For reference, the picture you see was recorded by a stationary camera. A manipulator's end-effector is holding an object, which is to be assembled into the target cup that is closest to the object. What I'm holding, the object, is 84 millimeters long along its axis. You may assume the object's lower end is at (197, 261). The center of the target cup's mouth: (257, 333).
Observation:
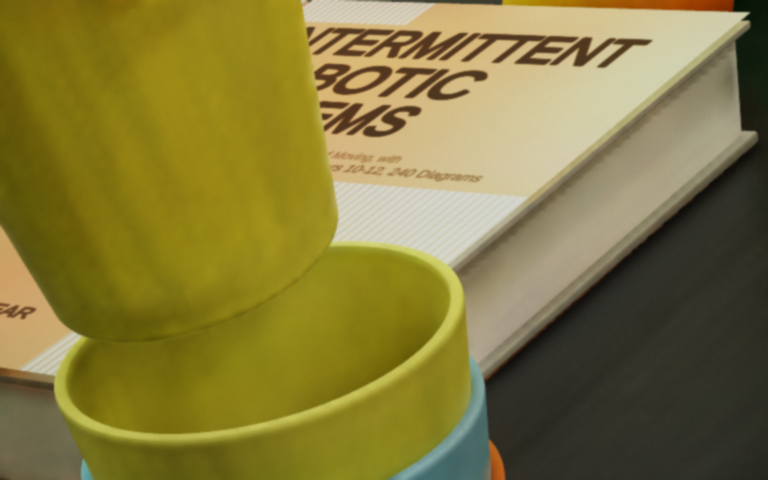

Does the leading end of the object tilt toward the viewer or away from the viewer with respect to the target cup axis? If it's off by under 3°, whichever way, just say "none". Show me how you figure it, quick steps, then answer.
If it were straight, the object would be seen about 68° from end-on
It's seen about 63° from end-on
Its tail end leans 68 - 63 = 5° toward the viewer, so its leading end points away from the viewer
Final answer: away
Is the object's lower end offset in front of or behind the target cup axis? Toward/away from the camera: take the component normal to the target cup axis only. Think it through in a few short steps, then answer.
Leading end at (197, 261), target cup at (257, 333)
Gap along the axis ≈ 16.3 mm
Pushed straight in, it lands at (218, 338)
Its miss has a component of 5.1 px away from the viewer
Scale that way ≈ 2.18 px/mm
Offset = 5.1 / 2.18 = 2.3 mm
Final answer: behind
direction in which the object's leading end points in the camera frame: [0.28, 0.83, 0.47]
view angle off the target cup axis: 66°
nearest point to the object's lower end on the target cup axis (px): (236, 255)
